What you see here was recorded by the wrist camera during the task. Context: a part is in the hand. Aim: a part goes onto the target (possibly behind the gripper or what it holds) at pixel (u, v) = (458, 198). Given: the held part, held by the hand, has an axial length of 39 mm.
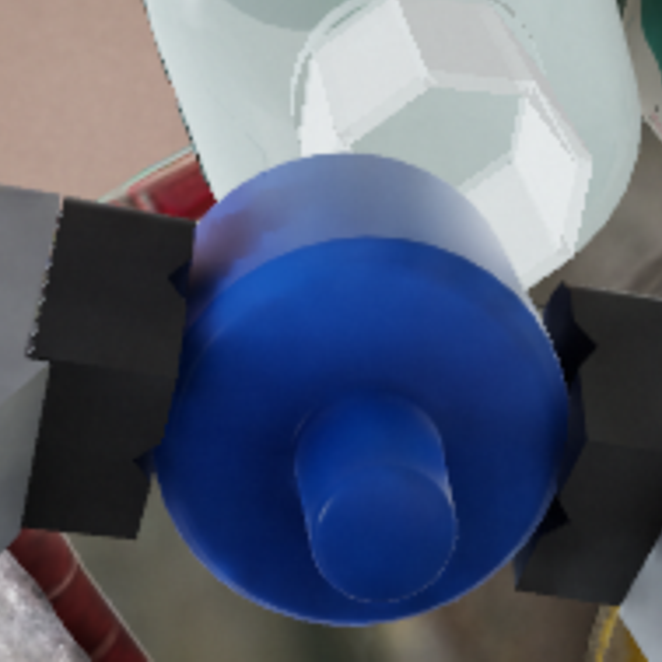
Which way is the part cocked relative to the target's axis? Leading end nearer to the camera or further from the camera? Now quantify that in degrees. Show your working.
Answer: Leading end at (341, 320)
30 mm back along its center line: (373, 482)
If it were straight, that would be at (389, 540)
The difference has a component of 56.9 px nearer to the camera
At about 12.6 px/mm, that's 56.9 / 12.6 = 4.5 mm
Its tail end leans asin(4.5 / 30) = 9° that way, so its leading end points further from the camera
=> Further, 9°
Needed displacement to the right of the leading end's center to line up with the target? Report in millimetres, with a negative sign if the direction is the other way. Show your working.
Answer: Leading end at (341, 320), target at (458, 198)
Gap along the axis ≈ 5.5 mm
Pushed straight on, it lands at (334, 288)
Its miss has a component of 144.9 px to the left
Scale that way ≈ 11.9 px/mm
Offset = 144.9 / 11.9 = 12.2 mm
=> 12.2
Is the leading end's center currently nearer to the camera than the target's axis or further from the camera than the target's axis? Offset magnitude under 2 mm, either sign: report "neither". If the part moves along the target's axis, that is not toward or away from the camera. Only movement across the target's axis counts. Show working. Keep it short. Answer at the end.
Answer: Leading end at (341, 320), target at (458, 198)
Gap along the axis ≈ 5.5 mm
Pushed straight on, it lands at (334, 288)
Its miss has a component of 50.4 px further from the camera
Scale that way ≈ 10.53 px/mm
Offset = 50.4 / 10.53 = 4.8 mm
=> Further
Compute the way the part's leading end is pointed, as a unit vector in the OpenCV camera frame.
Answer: [-0.14, -0.23, 0.96]
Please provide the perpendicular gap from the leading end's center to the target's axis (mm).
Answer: 13.1 mm
